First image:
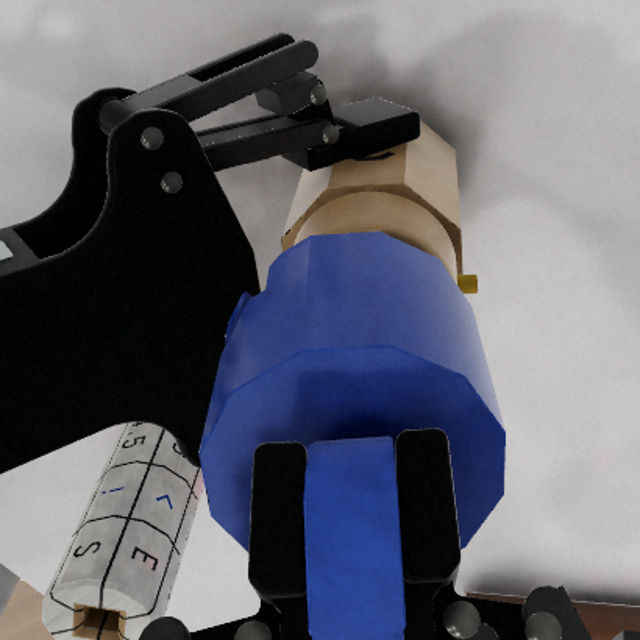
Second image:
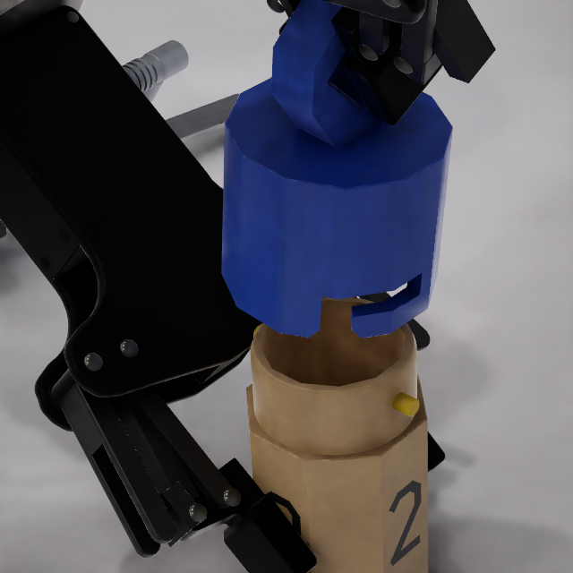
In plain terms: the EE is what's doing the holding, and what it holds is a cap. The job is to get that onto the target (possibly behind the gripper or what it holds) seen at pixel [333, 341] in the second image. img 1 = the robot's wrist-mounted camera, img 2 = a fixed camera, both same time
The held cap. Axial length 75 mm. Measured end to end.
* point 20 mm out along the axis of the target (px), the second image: (330,271)
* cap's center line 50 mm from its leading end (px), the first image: (356,515)
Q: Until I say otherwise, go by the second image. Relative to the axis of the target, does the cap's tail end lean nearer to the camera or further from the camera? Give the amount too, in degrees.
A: nearer, 1.7°
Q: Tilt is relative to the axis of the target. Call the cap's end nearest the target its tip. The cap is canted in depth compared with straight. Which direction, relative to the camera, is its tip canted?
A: Away from the camera
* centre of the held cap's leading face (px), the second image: (329,275)
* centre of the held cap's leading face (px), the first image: (353,341)
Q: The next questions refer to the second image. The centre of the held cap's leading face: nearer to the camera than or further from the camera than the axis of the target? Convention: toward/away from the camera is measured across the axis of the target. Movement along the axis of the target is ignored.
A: further
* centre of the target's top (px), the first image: (369,307)
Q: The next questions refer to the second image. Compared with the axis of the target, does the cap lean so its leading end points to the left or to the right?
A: left
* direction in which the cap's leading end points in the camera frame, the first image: [-0.07, -0.48, 0.87]
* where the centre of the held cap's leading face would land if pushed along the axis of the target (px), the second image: (331,333)
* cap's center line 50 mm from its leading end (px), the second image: (341,88)
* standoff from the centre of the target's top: 17 mm
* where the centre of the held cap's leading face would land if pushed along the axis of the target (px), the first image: (358,299)
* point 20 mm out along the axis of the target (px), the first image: (364,359)
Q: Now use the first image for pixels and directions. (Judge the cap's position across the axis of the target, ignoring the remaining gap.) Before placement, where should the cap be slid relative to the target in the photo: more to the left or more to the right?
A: It should be slid more to the right.
